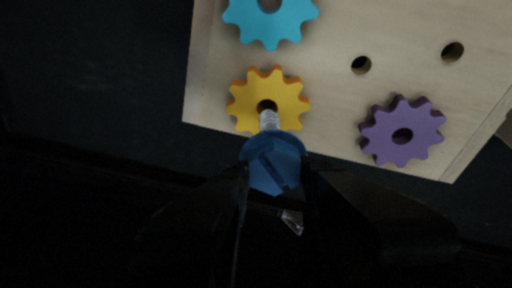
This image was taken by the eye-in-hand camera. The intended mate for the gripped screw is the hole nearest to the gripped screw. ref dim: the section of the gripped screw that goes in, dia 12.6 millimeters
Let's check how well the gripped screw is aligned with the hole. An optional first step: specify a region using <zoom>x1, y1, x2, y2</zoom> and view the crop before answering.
<zoom>210, 70, 310, 170</zoom>
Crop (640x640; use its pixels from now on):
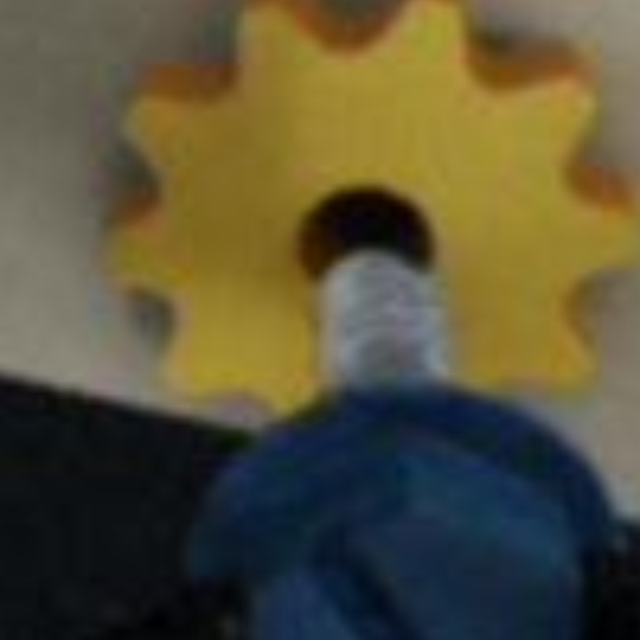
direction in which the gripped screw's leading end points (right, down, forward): [-0.01, -0.53, 0.85]
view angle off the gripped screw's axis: 27 deg
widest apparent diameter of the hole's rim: 135 px
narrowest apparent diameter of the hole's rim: 120 px

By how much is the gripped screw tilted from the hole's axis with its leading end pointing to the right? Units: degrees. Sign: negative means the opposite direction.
-5
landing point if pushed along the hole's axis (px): (369, 282)
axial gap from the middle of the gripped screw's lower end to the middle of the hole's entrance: 4 mm

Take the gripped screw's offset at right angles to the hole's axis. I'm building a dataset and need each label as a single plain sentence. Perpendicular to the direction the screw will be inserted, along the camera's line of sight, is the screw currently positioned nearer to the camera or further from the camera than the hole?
It is positioned further from the camera.

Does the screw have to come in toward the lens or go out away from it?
in
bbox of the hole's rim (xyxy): [298, 187, 432, 308]
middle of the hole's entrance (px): (365, 249)
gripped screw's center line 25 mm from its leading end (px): (381, 430)
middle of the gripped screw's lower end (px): (368, 300)
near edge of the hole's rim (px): (370, 187)
